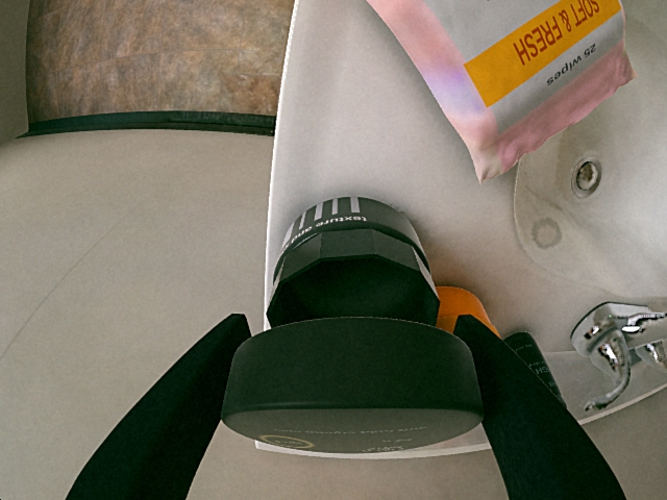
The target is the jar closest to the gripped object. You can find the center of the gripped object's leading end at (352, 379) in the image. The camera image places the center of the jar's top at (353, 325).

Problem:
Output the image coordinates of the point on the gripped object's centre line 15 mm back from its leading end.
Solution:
(352, 425)

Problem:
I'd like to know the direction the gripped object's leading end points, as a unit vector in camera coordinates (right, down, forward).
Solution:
[0.03, -0.68, 0.73]

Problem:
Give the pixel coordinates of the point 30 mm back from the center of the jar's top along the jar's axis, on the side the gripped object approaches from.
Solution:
(355, 396)

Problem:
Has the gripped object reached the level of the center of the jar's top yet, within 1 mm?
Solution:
no

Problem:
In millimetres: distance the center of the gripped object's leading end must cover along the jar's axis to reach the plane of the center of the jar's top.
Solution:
25.3 mm

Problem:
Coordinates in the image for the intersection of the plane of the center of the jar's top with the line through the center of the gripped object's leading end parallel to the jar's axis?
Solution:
(351, 320)

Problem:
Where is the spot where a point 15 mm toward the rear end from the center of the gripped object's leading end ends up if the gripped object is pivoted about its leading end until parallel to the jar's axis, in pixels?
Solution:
(353, 422)

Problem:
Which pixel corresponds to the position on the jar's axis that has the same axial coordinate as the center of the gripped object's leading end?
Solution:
(355, 384)

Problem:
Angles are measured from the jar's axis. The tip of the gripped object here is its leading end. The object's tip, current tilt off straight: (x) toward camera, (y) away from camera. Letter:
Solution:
x

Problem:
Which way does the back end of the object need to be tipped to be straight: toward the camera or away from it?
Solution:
The back end needs to be tipped toward the camera.

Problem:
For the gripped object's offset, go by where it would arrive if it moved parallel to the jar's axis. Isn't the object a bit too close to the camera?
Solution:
Yes

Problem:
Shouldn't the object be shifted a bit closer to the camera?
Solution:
No
